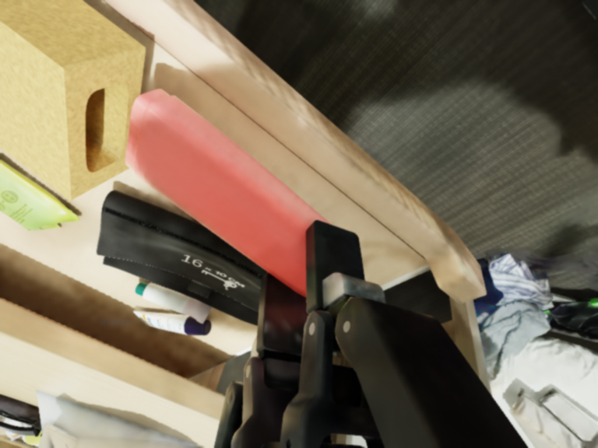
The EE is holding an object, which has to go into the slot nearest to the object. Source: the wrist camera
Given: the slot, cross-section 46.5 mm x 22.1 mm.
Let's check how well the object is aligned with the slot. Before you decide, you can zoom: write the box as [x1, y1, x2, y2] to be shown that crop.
[0, 0, 310, 310]
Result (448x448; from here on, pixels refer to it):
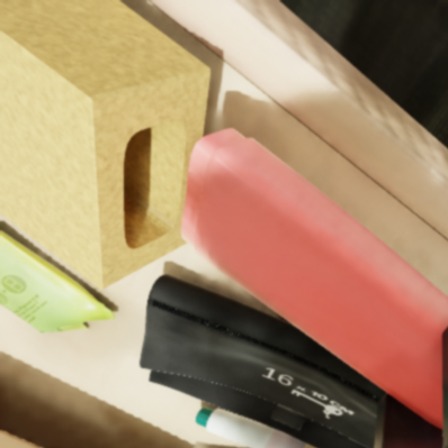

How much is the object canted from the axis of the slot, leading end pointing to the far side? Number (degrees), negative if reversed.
0

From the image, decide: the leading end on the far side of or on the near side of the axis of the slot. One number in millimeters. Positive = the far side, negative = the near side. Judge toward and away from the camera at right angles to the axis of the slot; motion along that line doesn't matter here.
+0.8

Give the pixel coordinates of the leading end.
(207, 187)

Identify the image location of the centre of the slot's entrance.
(154, 189)

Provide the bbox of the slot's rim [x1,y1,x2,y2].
[123, 121, 185, 247]

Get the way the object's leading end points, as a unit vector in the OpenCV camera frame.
[-0.79, -0.61, 0.01]

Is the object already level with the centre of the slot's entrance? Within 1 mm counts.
no

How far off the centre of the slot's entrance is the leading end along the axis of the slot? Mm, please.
11.8 mm

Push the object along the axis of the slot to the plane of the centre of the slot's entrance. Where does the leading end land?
(177, 164)

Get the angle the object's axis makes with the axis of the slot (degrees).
1
